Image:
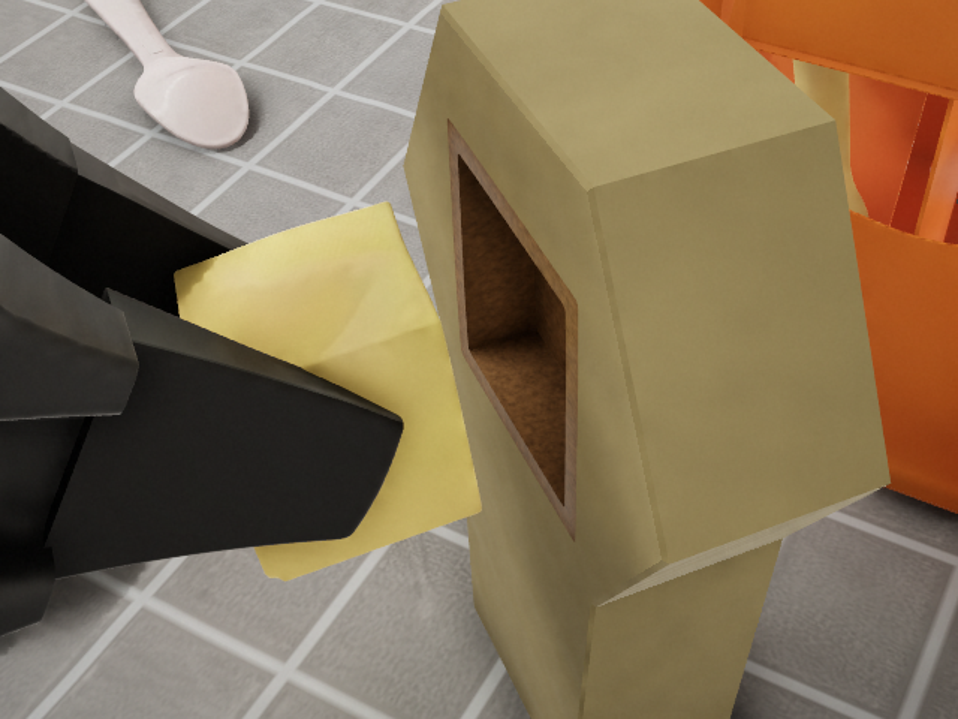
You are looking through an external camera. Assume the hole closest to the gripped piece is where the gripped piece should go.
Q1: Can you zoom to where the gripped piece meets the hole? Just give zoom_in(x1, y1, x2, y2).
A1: zoom_in(200, 60, 790, 650)
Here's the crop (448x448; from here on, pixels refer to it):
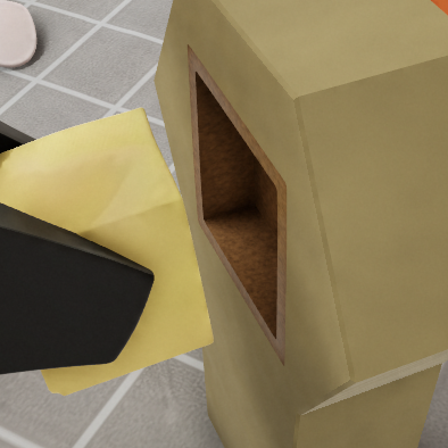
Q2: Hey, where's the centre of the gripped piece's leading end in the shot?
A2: [182, 220]
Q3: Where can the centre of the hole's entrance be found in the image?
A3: [235, 205]
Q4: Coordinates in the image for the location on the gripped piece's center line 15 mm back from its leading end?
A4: [110, 244]
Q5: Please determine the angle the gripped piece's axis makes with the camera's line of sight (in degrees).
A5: 86.7 degrees
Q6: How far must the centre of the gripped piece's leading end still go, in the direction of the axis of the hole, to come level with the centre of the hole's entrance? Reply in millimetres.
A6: 11.5 mm
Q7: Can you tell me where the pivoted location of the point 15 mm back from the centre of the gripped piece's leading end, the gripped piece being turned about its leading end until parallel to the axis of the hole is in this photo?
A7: [110, 242]
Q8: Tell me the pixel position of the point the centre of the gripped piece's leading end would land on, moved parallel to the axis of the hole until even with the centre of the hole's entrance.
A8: [235, 204]
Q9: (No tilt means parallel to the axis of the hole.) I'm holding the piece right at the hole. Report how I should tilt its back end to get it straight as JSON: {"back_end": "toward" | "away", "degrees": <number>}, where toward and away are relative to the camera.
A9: {"back_end": "toward", "degrees": 10.2}
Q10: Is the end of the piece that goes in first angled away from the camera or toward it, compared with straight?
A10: toward
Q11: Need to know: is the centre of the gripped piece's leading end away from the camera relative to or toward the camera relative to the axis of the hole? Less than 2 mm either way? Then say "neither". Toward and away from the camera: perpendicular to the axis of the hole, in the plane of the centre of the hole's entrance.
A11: neither
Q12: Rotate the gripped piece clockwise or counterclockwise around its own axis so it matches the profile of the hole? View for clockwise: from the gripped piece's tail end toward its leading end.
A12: Clockwise
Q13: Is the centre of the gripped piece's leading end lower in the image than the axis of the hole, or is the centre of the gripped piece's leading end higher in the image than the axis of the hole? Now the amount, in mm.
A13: Higher, 0.2 mm
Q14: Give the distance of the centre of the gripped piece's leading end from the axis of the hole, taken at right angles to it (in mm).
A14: 0.5 mm
